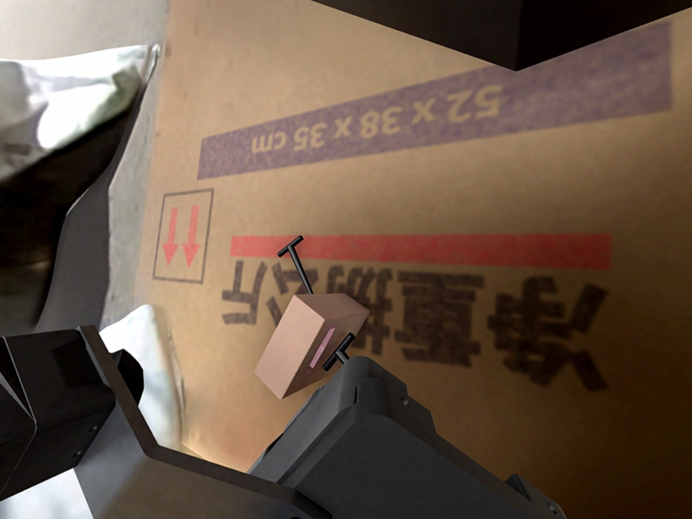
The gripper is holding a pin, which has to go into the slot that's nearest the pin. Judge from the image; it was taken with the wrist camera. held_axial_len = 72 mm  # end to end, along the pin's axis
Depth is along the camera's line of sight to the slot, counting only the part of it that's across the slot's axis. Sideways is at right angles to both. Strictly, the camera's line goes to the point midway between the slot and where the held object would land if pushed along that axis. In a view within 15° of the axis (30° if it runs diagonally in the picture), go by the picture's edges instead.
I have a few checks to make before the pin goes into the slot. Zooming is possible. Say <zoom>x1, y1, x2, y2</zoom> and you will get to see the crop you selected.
<zoom>280, 310, 380, 410</zoom>
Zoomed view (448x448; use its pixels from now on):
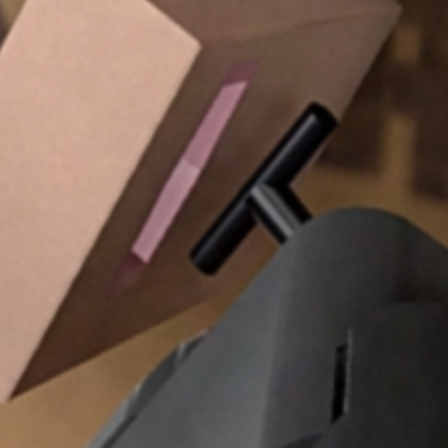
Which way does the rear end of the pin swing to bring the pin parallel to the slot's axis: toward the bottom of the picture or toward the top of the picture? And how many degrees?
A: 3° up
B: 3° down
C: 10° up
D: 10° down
C
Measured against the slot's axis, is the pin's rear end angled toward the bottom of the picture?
yes
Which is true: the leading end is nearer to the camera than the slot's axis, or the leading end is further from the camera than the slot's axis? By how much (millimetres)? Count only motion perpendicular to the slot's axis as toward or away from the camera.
4.1 mm further
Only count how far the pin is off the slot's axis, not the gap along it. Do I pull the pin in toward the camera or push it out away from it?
Pull it in toward the camera, 4.1 mm.
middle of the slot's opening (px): x=183, y=177
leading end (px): x=251, y=176
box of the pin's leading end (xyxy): [184, 100, 320, 250]
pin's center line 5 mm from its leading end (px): x=274, y=204
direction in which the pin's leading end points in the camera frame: [-0.63, -0.61, 0.48]
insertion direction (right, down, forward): [-0.75, -0.49, 0.44]
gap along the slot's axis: 6.0 mm
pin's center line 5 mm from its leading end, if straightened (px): x=279, y=199
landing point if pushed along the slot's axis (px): x=219, y=149
